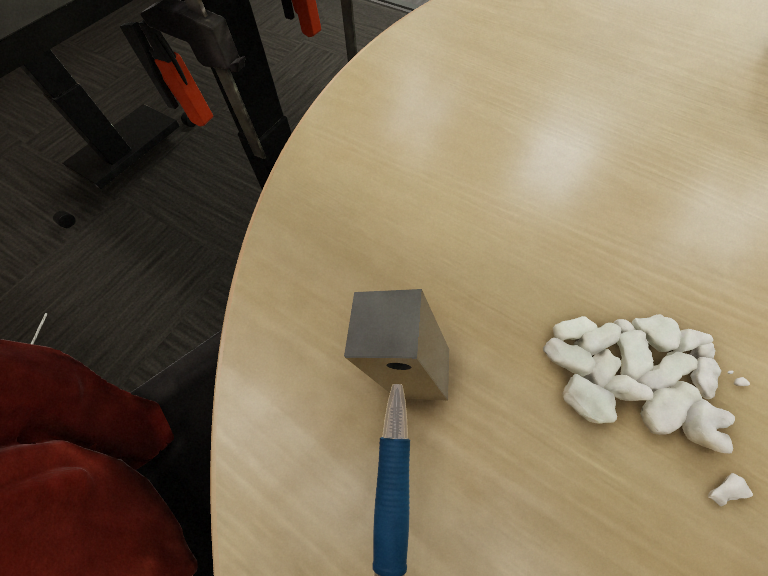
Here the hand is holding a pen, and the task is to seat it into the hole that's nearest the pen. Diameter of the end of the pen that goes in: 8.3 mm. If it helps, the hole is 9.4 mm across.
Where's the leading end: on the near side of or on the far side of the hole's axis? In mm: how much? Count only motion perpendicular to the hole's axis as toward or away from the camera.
0 mm
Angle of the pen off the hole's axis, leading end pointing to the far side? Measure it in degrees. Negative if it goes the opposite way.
-9
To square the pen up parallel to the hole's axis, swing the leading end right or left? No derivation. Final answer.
Right
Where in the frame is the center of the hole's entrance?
(398, 366)
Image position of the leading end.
(397, 384)
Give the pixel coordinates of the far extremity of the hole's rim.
(398, 369)
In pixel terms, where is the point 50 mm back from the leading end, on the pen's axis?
(392, 543)
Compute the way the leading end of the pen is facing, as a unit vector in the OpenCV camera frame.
[0.05, -0.95, 0.30]
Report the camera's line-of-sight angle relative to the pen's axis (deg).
87°
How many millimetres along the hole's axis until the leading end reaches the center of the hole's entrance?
7 mm
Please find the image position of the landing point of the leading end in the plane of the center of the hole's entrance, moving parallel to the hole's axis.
(399, 366)
